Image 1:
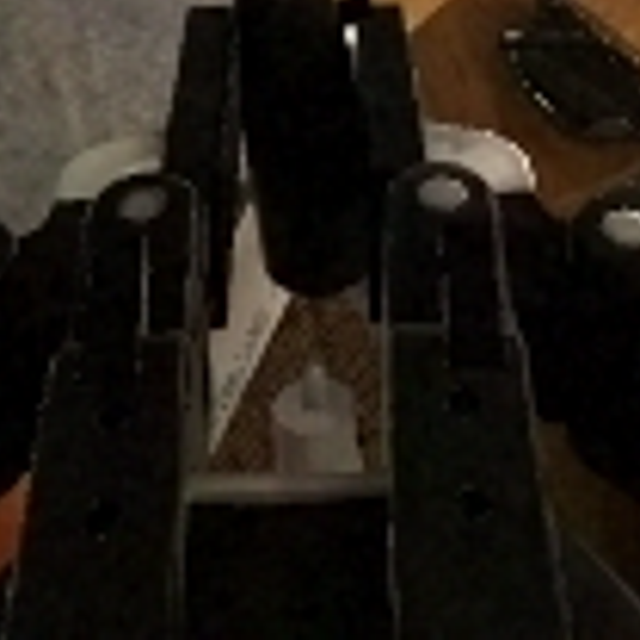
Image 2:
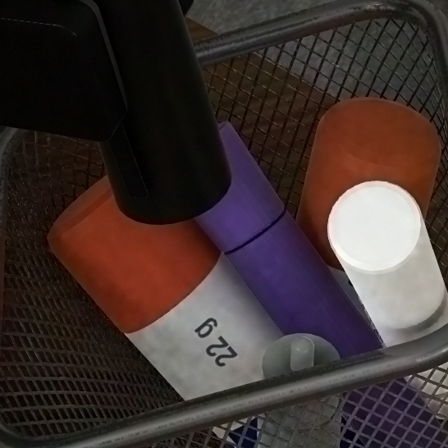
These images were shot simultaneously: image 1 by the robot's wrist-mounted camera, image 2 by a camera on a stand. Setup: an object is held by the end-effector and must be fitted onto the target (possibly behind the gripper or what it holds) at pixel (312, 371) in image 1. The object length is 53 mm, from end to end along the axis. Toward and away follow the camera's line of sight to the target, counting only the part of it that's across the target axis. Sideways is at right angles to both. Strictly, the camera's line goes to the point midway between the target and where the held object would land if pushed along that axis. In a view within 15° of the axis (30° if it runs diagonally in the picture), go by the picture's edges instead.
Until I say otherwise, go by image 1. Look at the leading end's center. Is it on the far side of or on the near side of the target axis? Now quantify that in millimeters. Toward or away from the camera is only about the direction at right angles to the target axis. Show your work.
Image 1: leading end at (323, 247), target at (312, 371)
Image 2: leading end at (174, 187), target at (299, 342)
Let g be the gap along the axis, d the offset away from image 1's camera, and s the offset to the right in image 1
s ≈ 1.4 mm
In image 1 it looks 16.4 mm out along the axis: 0.57 g + 0.82 d = 16.4
In image 2 it looks 30.5 mm out along the axis: 0.69 g - 0.49 d - 0.54 s = 30.5
Solving: g = 39.8 mm, d = -7.7 mm
Answer: 7.7 mm to the near side
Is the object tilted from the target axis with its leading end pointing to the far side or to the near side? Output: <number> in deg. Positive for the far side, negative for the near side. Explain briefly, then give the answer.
Leading end at (323, 247)
30 mm back along its center line: (297, 88)
If it were straight, that would be at (325, 98)
The difference has a component of 12.5 px to the far side
At about 5.19 px/mm, that's 12.5 / 5.19 = 2.4 mm
Its top leans asin(2.4 / 30) = 5° that way, so its leading end points to the near side
Answer: -5
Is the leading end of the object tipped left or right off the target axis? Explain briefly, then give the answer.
Leading end at (323, 247)
30 mm back along its center line: (297, 88)
If it were straight, that would be at (325, 98)
The difference has a component of 28.7 px left
At about 7.12 px/mm, that's 28.7 / 7.12 = 4.0 mm
Its top leans asin(4.0 / 30) = 8° that way, so its leading end points right
Answer: Right
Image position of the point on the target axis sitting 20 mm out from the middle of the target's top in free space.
(313, 292)
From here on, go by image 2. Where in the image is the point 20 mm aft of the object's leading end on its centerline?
(141, 82)
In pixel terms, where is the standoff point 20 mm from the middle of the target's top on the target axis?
(262, 267)
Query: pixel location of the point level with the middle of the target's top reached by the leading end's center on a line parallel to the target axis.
(257, 343)
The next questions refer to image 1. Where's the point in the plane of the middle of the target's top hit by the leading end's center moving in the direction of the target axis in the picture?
(320, 414)
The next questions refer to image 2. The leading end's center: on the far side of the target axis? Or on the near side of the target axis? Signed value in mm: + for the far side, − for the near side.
4.4
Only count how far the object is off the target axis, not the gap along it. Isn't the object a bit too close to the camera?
No
